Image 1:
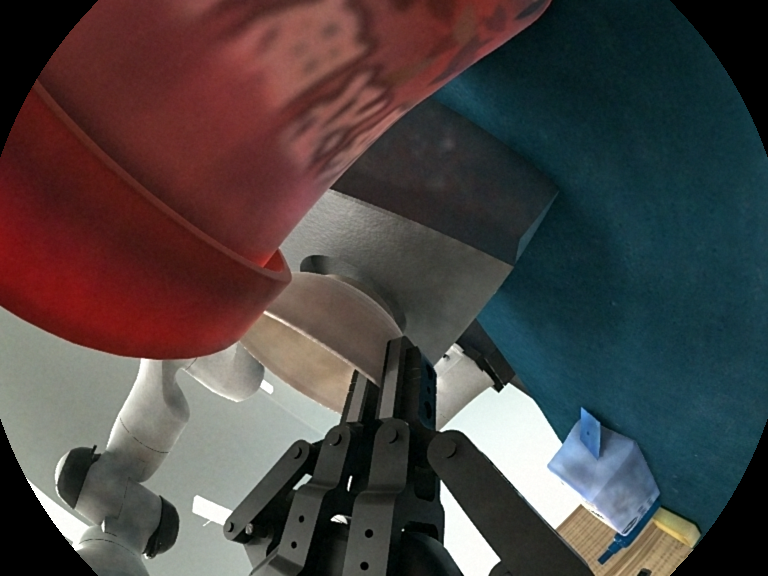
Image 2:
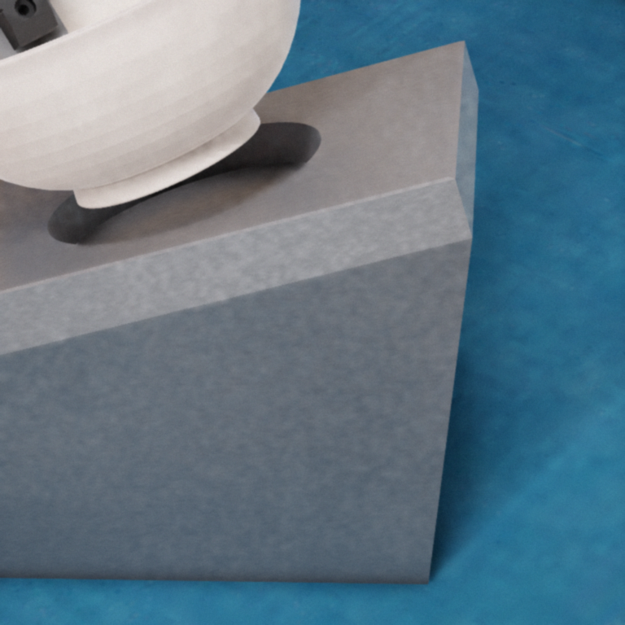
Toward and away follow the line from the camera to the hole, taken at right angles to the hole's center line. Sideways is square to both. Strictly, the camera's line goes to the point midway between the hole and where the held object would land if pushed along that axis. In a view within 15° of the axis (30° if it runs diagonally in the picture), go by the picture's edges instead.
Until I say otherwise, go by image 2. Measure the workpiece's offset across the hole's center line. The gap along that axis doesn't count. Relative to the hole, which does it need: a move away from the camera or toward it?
toward
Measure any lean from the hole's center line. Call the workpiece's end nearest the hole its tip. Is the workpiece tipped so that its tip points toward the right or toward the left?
Its tip points toward the right.
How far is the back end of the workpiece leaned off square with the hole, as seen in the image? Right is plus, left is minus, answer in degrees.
-5°
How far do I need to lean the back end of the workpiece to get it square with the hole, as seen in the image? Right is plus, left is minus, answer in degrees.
5°
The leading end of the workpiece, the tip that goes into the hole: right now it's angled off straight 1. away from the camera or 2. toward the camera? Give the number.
2
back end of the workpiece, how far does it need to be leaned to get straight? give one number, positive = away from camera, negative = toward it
-3°
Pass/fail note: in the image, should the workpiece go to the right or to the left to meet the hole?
To the right
